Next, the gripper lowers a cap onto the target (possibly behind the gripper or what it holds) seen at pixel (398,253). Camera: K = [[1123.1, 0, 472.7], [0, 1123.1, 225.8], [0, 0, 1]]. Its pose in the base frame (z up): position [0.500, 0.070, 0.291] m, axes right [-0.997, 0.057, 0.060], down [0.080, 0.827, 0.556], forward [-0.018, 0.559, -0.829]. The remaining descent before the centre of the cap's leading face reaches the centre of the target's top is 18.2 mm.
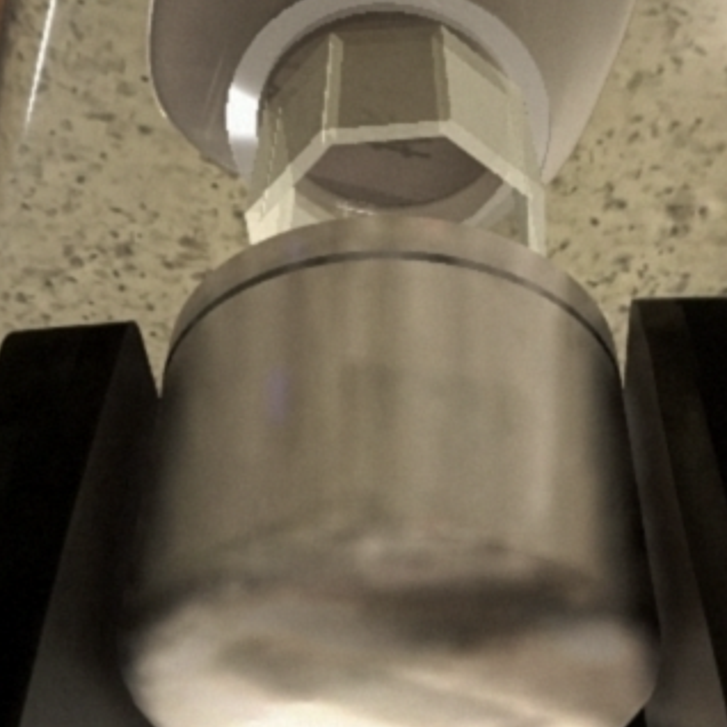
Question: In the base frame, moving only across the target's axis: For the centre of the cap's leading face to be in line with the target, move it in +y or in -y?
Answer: +y
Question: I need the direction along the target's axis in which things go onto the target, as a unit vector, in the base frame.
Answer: [0.00, 0.00, -1.00]
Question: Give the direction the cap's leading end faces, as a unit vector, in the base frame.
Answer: [-0.03, -0.15, -0.99]
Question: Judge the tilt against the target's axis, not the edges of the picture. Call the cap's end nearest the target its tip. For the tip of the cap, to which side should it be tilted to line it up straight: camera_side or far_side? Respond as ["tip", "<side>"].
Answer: ["tip", "far_side"]
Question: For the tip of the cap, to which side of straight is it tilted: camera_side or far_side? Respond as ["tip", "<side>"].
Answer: ["tip", "camera_side"]
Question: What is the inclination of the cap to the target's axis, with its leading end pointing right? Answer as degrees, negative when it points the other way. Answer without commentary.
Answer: +0.7
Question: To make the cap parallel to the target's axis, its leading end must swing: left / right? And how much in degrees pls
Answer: Left, 0.7 degrees
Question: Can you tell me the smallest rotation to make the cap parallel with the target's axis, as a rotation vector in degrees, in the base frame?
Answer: [9, -1, 0]
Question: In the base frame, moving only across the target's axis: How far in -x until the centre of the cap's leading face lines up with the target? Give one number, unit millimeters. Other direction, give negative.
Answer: 0
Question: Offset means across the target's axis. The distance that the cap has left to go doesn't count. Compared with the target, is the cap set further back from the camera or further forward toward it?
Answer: Further forward
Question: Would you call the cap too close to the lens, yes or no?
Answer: Yes
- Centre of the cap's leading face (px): [395, 375]
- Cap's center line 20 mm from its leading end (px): [392, 648]
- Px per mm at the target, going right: 11.9
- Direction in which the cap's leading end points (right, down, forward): [-0.04, -0.67, 0.74]
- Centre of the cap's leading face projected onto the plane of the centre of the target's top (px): [394, 228]
